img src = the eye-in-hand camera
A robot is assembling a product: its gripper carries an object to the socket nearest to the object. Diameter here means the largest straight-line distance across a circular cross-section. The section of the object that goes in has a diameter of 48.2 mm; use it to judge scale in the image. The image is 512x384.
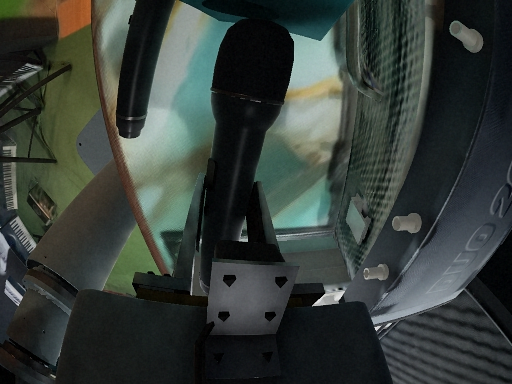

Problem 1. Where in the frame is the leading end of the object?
[264, 22]

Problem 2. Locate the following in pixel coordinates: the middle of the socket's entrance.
[240, 9]

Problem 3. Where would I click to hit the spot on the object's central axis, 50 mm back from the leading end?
[247, 93]

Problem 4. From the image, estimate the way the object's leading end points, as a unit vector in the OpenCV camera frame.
[0.21, -0.86, -0.47]

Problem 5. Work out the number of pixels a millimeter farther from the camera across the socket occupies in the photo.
0.3

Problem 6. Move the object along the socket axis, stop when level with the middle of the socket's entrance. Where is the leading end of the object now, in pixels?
[266, 14]

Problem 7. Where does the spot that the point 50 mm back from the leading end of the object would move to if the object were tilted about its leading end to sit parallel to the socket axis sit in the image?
[248, 93]

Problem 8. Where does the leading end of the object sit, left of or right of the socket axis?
right

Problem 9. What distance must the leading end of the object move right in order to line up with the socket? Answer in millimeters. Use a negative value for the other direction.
-17

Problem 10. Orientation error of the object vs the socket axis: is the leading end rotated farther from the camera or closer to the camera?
farther
